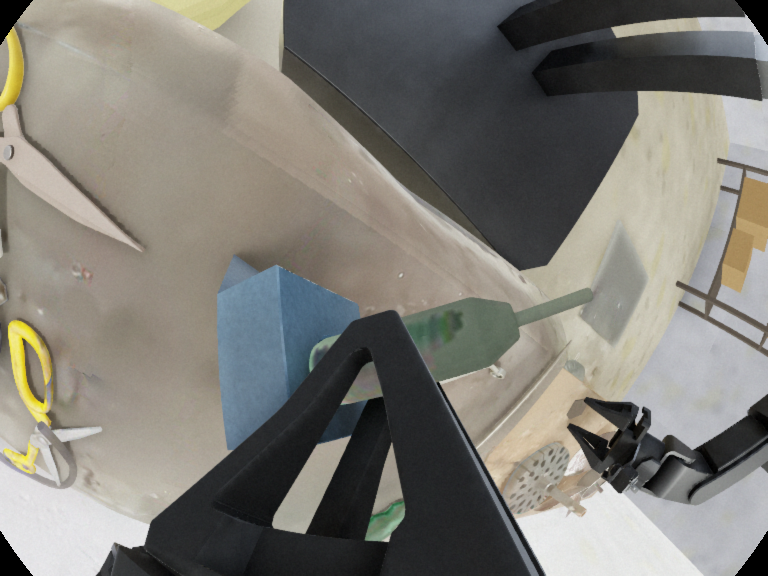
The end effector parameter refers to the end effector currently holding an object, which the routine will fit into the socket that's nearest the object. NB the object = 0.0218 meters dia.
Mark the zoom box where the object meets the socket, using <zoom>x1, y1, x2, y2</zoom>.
<zoom>180, 126, 630, 576</zoom>
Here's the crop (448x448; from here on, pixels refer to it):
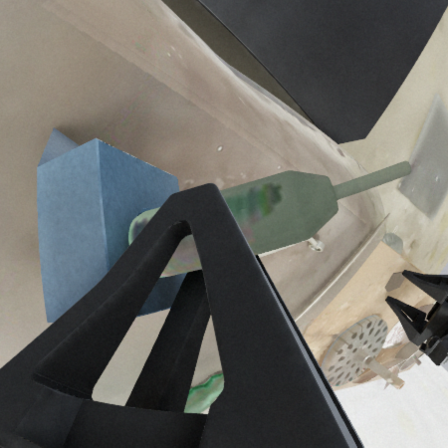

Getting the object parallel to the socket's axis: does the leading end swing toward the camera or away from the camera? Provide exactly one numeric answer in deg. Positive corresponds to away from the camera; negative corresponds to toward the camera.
1.6

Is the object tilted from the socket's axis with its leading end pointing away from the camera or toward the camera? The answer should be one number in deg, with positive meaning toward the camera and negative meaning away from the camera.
1.6

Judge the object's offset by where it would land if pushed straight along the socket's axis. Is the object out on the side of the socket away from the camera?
No

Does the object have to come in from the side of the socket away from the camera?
No
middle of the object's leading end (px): (146, 246)
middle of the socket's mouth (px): (156, 242)
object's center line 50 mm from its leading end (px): (301, 204)
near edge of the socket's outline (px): (135, 246)
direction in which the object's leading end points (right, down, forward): [-0.90, 0.31, 0.30]
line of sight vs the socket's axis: 58.7°
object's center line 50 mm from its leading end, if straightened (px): (301, 204)
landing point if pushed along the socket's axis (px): (142, 247)
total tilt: 1.6°
